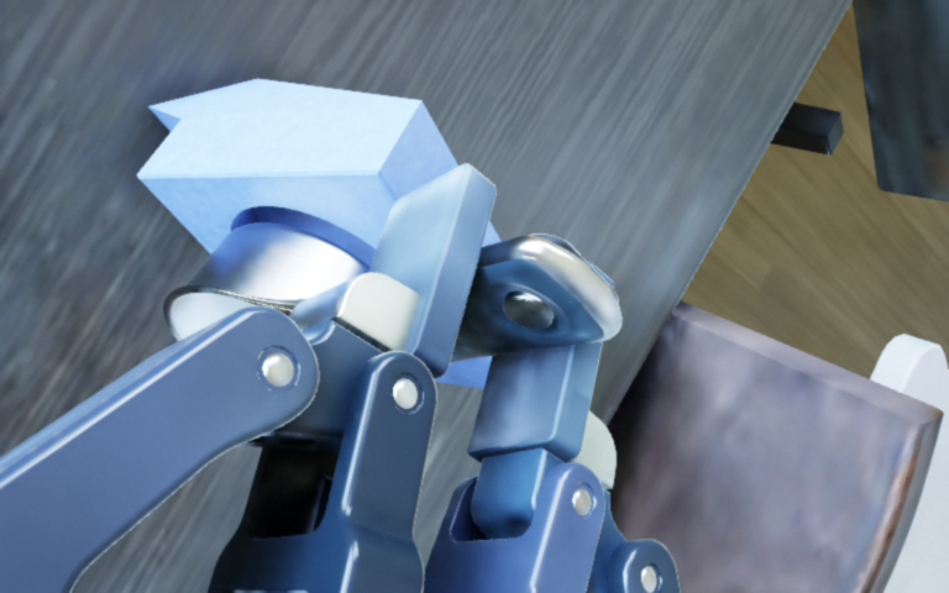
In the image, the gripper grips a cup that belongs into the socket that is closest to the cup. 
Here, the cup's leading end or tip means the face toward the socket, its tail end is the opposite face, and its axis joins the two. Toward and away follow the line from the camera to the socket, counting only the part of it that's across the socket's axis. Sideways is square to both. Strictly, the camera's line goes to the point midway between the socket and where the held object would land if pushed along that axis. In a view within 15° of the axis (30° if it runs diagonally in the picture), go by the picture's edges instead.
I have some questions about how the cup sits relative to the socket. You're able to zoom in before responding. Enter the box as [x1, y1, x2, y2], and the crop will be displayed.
[160, 80, 540, 460]
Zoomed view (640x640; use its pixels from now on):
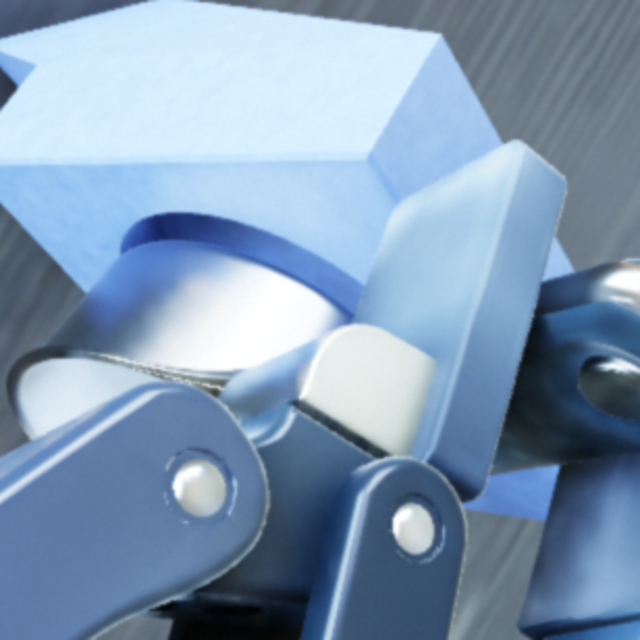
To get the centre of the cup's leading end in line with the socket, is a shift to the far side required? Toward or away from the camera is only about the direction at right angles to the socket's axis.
No
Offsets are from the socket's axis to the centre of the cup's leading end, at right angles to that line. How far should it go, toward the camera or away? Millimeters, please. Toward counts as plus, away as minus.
+3 mm
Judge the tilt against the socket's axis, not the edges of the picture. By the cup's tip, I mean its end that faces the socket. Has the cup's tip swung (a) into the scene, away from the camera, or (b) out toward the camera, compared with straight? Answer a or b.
a
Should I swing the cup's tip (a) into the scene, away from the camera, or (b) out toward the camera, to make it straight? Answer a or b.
b
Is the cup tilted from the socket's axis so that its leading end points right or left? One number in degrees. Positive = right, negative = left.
0
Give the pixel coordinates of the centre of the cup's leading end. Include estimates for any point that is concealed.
[268, 352]
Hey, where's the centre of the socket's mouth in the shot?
[283, 337]
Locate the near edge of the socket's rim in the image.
[328, 261]
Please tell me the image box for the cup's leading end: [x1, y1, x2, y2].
[114, 234, 424, 453]
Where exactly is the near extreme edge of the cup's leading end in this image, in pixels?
[312, 278]
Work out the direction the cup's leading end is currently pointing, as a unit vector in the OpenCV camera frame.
[0.36, -0.77, 0.52]
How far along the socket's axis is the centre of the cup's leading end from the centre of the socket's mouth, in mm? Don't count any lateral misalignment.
2 mm
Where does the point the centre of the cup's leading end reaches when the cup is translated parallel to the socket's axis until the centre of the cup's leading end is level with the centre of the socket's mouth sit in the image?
[275, 341]
